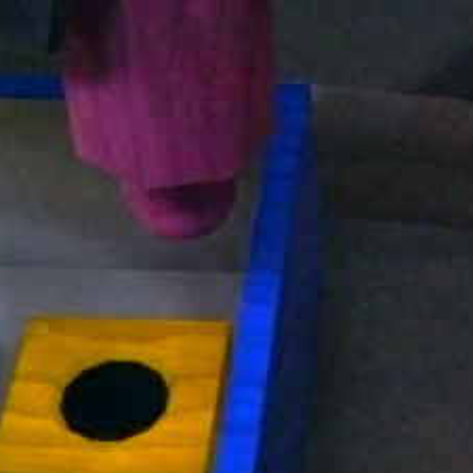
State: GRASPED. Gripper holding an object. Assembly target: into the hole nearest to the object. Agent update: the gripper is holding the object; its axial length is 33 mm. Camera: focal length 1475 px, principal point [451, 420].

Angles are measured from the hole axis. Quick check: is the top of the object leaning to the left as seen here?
No.

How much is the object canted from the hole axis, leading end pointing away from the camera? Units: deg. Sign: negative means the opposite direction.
+3

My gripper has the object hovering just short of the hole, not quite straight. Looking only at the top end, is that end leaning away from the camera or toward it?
Toward the camera.
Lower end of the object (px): [183, 212]
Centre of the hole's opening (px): [113, 393]
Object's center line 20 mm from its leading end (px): [163, 35]
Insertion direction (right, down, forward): [-0.01, 0.64, 0.77]
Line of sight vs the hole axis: 42 degrees
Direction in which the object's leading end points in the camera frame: [-0.06, 0.61, 0.79]
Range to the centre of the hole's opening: 15.8 cm
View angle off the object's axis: 46 degrees
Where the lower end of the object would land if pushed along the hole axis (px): [213, 385]
